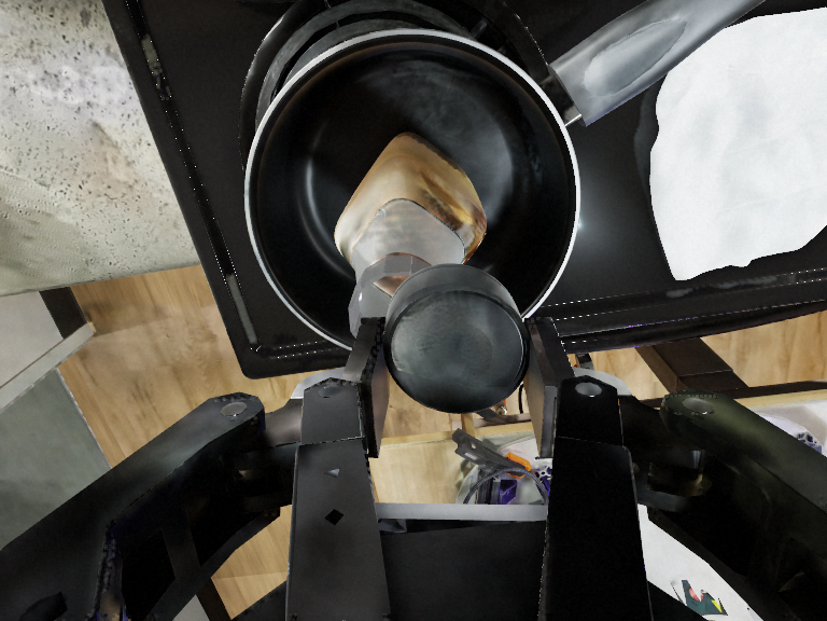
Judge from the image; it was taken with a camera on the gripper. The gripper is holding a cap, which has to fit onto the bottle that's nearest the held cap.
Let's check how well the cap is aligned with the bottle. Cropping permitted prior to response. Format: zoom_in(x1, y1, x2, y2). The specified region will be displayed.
zoom_in(270, 120, 640, 490)
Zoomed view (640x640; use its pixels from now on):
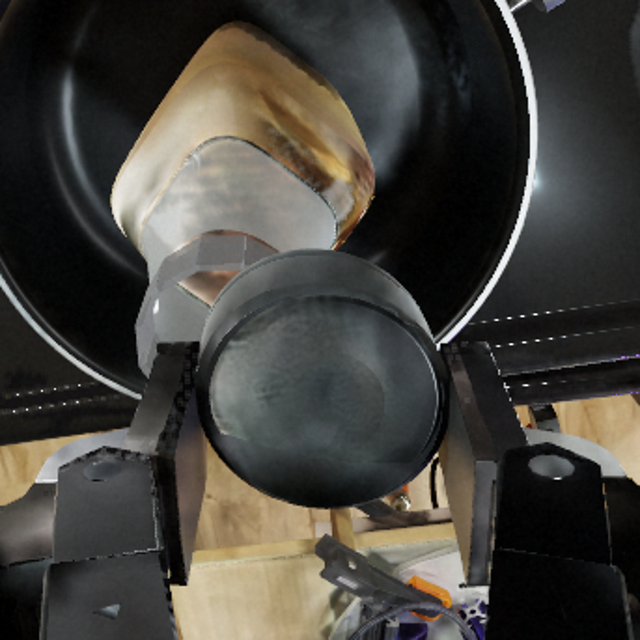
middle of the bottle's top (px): (223, 345)
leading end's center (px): (316, 355)
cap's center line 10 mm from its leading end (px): (319, 379)
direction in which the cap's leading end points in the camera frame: [0.04, -0.36, 0.93]
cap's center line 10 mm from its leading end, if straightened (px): (319, 383)
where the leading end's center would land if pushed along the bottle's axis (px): (312, 312)
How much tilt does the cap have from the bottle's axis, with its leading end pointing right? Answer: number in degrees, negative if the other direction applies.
0.7
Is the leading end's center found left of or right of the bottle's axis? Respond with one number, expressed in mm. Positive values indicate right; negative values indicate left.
17.1
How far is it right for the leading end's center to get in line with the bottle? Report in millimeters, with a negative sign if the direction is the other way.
-17.1
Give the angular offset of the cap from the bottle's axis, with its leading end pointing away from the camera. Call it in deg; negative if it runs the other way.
4.2
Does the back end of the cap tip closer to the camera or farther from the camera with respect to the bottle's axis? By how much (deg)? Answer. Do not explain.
4.2° closer
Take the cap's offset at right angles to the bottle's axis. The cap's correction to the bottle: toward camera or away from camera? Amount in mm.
Away from camera, 7.0 mm.
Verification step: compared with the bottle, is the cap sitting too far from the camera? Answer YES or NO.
NO
